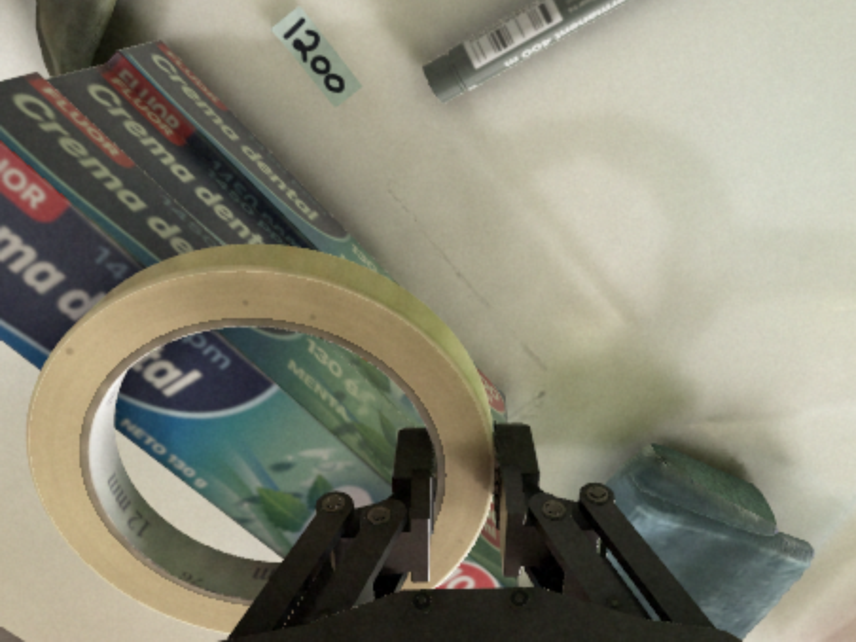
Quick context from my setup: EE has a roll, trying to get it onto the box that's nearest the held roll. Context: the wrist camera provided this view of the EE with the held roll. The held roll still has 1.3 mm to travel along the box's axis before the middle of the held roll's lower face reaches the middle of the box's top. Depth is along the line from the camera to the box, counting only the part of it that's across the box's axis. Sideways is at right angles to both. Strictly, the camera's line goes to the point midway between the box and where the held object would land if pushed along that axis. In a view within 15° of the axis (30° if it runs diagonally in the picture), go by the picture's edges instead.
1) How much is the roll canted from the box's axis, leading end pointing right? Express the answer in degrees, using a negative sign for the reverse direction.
-1
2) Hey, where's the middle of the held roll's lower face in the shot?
[279, 442]
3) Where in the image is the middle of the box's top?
[227, 435]
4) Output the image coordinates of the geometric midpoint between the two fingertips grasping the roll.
[463, 439]
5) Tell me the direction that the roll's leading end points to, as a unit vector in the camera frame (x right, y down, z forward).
[-0.05, -0.40, 0.91]
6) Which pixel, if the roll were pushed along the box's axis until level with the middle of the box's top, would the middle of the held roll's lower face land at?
[280, 439]
